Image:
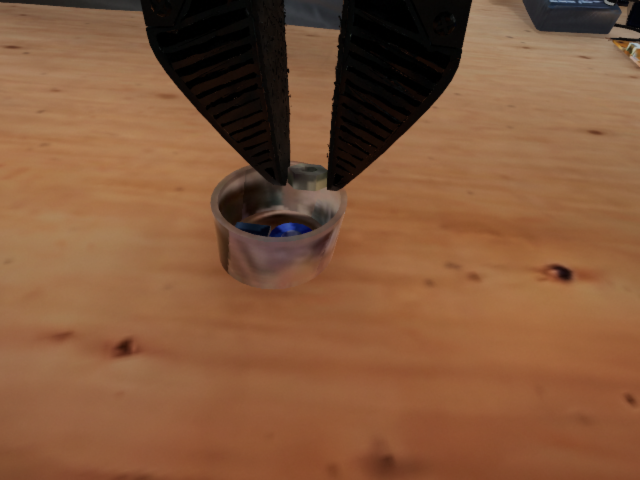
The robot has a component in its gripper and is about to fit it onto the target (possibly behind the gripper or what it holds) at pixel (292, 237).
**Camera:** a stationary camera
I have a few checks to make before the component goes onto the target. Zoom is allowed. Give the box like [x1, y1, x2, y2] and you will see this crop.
[230, 150, 370, 290]
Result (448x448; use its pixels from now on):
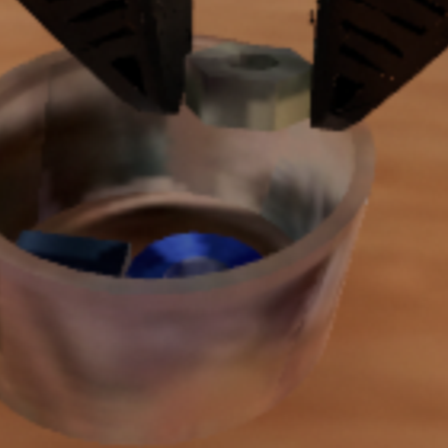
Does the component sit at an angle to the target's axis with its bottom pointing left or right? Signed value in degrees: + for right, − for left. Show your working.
Bottom at [248, 110]
10 mm back along its center line: [253, 11]
If it were straight, that would be at [252, 22]
The difference has a component of 0.9 px right
At about 10.52 px/mm, that's 0.9 / 10.52 = 0.1 mm
Its top leans asin(0.1 / 10) = 1° that way, so its bottom points left
=> -1
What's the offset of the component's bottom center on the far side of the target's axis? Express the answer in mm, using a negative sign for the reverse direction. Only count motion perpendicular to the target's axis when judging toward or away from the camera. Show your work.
Bottom at [248, 110], target at [200, 281]
Gap along the axis ≈ 18.9 mm
Pushed straight on, it lands at [241, 253]
Its miss has a component of 29.5 px away from the camera
Scale that way ≈ 6.23 px/mm
Offset = 29.5 / 6.23 = 4.7 mm
=> +4.7
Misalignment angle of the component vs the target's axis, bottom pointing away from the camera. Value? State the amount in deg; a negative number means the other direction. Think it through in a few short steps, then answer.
Bottom at [248, 110]
10 mm back along its center line: [253, 11]
If it were straight, that would be at [252, 22]
The difference has a component of 15.5 px away from the camera
At about 5.61 px/mm, that's 15.5 / 5.61 = 2.8 mm
Its top leans asin(2.8 / 10) = 16° that way, so its bottom points toward the camera
=> -16
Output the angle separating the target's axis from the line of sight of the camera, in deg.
48°
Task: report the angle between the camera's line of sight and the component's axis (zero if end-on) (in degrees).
71°
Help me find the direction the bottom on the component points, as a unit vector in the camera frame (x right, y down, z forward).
[-0.06, 0.89, 0.44]
